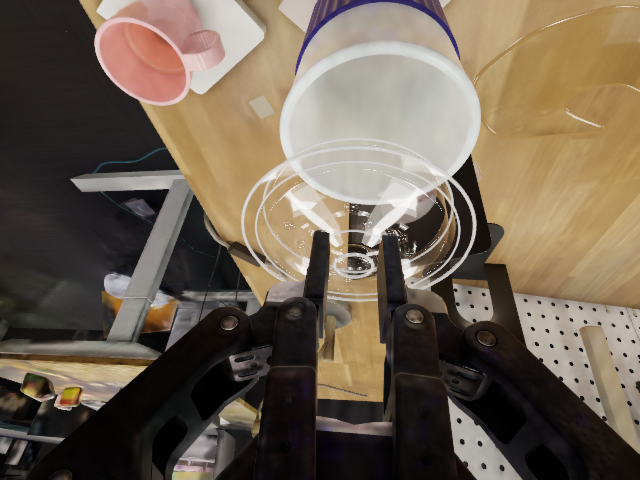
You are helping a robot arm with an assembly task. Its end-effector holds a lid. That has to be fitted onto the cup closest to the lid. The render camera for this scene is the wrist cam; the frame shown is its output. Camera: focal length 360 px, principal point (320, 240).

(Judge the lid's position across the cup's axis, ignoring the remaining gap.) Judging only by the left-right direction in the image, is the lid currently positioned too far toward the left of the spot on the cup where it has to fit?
Yes

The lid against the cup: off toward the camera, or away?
away

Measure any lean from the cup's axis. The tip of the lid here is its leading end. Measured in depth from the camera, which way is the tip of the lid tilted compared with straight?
Away from the camera

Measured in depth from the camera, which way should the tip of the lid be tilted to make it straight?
Toward the camera
